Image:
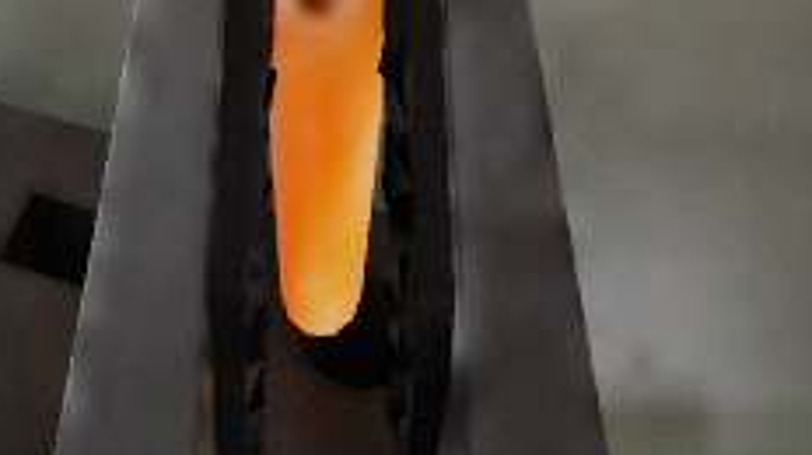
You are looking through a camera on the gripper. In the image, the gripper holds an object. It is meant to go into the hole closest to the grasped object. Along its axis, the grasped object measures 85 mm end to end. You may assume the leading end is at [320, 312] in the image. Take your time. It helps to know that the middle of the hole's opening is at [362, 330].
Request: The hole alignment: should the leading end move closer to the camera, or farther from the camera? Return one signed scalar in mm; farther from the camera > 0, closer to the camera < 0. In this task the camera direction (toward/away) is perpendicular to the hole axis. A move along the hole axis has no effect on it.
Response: 0.8
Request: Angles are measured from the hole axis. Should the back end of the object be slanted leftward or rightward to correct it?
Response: It should be slanted rightward.
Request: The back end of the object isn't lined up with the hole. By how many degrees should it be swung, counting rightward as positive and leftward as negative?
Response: +4.4°
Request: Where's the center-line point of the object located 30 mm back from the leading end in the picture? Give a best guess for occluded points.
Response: [326, 70]
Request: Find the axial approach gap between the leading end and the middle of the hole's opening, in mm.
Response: 2.5 mm
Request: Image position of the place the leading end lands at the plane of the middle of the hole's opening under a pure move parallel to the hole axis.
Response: [317, 330]
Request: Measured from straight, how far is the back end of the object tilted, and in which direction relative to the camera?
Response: 1.5°, away from the camera
